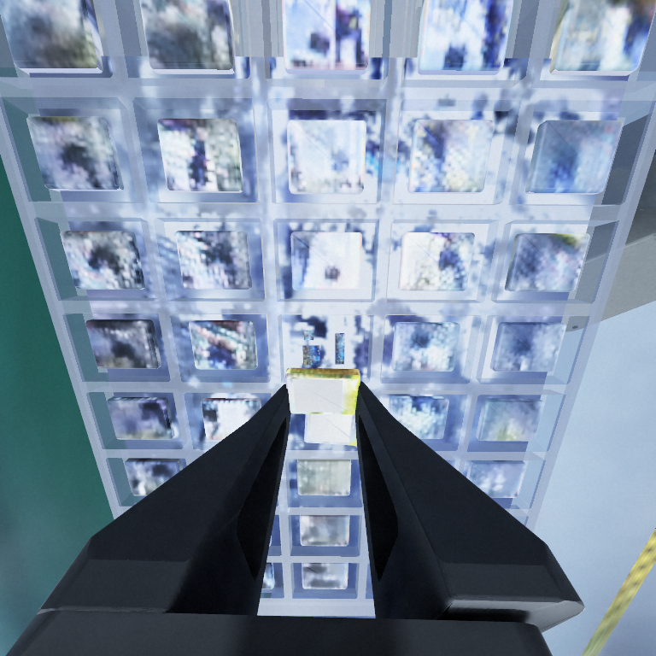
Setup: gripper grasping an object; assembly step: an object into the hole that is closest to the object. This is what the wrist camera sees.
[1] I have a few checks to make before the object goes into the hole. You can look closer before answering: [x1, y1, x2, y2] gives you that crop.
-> [190, 280, 410, 500]
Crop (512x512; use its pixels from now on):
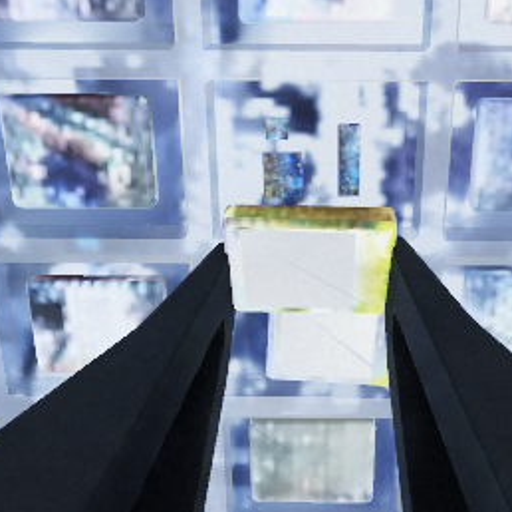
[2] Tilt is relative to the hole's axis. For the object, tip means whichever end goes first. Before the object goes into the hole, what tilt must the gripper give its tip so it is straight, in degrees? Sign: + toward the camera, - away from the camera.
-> -17.8°
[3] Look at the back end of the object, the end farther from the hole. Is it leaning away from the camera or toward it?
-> Away
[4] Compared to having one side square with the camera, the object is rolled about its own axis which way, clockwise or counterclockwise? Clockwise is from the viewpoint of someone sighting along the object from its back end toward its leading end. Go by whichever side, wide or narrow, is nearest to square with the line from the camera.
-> counterclockwise
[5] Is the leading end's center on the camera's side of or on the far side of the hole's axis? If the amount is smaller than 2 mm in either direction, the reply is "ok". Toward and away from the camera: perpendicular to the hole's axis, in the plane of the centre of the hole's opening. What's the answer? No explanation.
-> far side
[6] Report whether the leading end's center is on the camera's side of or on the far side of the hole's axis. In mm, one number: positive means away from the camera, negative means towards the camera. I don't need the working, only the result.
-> 14.6
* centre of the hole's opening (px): (316, 163)
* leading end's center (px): (310, 251)
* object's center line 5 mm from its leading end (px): (309, 270)
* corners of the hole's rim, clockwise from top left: (204, 79), (428, 80), (419, 240), (212, 239)
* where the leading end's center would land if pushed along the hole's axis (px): (311, 225)
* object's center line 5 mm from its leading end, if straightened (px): (309, 264)
